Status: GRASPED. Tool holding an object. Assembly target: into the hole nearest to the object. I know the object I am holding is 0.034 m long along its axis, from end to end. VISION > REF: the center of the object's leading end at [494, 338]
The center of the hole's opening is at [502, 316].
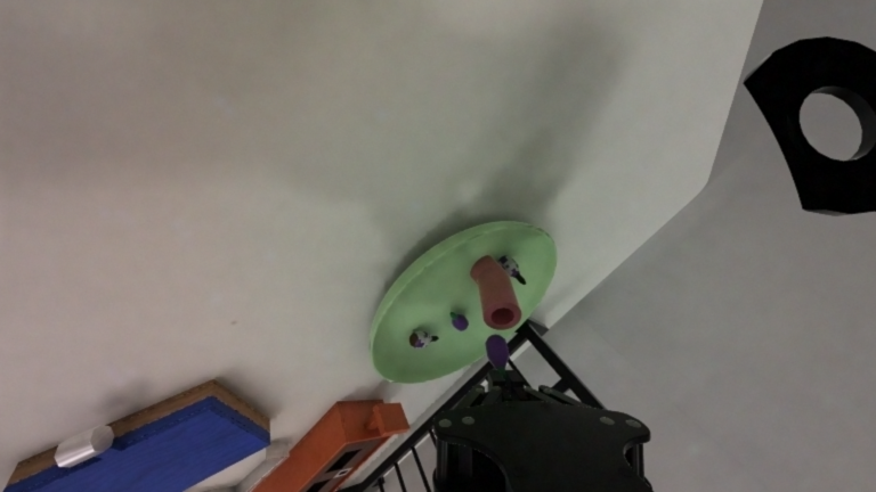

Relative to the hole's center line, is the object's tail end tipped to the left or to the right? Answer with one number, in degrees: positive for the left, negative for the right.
0

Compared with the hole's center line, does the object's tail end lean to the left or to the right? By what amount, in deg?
0°

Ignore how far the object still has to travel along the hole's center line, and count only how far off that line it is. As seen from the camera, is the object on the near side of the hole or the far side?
far

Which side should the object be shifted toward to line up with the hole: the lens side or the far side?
the lens side

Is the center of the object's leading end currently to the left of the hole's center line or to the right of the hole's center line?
Left

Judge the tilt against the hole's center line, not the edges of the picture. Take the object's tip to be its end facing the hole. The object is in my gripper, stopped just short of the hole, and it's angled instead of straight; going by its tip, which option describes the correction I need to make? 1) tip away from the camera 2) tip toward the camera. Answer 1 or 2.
1

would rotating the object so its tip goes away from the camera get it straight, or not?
yes
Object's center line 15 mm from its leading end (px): [498, 357]
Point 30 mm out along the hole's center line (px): [510, 349]
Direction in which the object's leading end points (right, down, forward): [-0.01, -0.60, 0.80]
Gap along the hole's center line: 11.2 mm
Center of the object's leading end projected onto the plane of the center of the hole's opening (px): [492, 327]
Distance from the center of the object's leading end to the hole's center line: 12.7 mm
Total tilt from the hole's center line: 7°
